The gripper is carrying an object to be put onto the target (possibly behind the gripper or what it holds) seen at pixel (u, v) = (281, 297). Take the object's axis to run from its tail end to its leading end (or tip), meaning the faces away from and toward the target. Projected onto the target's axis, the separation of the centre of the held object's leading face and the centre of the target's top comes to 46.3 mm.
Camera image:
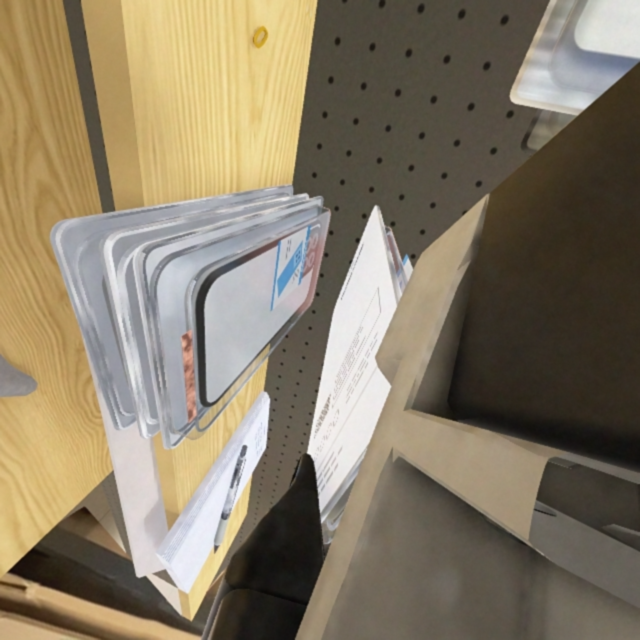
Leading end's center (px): (346,320)
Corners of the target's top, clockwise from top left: (176,278), (333,208), (313,303), (191,453)
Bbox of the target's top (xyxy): [176, 208, 333, 453]
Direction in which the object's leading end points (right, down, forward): [-0.95, -0.32, -0.05]
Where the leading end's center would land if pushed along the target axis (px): (276,296)
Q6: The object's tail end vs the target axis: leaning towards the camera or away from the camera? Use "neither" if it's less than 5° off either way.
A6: Away
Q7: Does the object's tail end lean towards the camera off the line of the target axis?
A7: No
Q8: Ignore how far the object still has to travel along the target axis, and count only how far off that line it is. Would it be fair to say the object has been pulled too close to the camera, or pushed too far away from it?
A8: pulled
